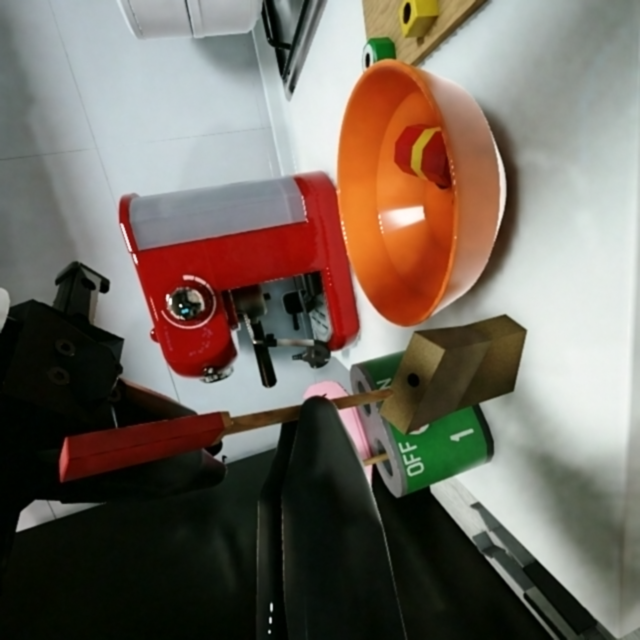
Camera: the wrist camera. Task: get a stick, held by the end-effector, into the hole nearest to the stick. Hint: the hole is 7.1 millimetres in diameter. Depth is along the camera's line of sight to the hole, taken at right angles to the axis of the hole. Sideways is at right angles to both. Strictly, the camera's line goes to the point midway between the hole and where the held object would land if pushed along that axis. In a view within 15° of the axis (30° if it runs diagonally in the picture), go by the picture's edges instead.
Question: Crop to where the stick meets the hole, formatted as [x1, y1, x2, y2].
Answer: [330, 330, 430, 430]
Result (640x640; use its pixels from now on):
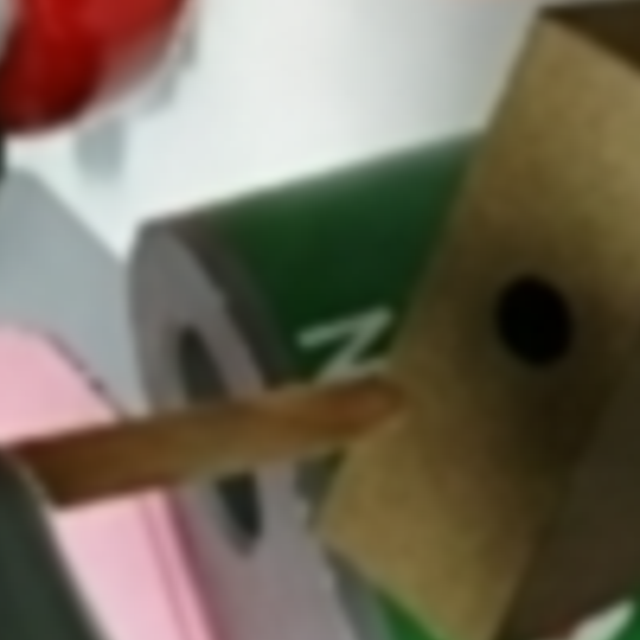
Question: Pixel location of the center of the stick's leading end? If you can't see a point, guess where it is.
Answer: x=399, y=401
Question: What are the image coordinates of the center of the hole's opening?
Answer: x=533, y=321
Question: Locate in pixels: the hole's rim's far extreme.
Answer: x=498, y=332
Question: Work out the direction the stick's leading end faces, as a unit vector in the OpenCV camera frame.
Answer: [0.72, 0.04, 0.69]
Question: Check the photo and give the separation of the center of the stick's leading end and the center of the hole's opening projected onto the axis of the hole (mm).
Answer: 17.1
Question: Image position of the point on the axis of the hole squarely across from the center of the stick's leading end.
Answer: x=407, y=358
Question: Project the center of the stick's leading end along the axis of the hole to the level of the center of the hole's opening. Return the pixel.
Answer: x=525, y=362
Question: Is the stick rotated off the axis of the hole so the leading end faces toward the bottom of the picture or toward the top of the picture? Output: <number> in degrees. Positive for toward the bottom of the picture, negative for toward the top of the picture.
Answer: +3
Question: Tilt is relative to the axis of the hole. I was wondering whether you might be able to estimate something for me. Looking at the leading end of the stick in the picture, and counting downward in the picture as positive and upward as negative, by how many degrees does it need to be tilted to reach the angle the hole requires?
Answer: -3°
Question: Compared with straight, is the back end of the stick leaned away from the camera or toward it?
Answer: Toward the camera
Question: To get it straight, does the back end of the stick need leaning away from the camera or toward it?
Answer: Away from the camera
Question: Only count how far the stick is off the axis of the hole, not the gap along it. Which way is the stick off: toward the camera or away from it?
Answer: Away from the camera, 2.0 mm.
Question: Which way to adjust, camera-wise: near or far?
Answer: Near.
